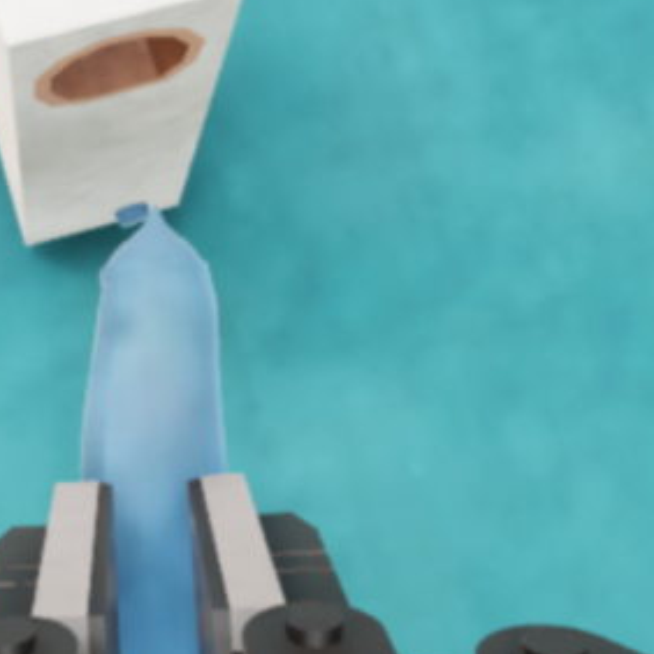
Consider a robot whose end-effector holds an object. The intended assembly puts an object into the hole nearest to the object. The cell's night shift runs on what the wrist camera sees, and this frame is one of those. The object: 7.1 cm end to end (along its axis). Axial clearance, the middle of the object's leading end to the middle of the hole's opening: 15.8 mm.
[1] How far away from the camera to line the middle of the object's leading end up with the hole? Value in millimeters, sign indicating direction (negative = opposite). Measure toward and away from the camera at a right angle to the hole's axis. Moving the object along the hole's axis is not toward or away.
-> -7.1

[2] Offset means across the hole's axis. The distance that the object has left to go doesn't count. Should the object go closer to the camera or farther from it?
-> Closer

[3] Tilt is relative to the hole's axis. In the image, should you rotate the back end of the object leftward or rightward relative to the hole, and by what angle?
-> Rightward, 17°

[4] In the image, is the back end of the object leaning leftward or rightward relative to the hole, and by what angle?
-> Leftward, 17°

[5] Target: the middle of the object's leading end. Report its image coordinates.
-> (155, 202)

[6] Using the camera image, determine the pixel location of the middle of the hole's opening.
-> (119, 69)

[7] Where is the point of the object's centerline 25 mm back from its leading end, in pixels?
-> (153, 403)

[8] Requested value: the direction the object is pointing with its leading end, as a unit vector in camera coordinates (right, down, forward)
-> [0.03, -0.96, 0.26]

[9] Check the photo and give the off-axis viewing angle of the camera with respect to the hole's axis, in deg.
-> 70

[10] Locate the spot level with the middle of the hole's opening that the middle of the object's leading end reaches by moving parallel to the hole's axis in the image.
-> (119, 89)
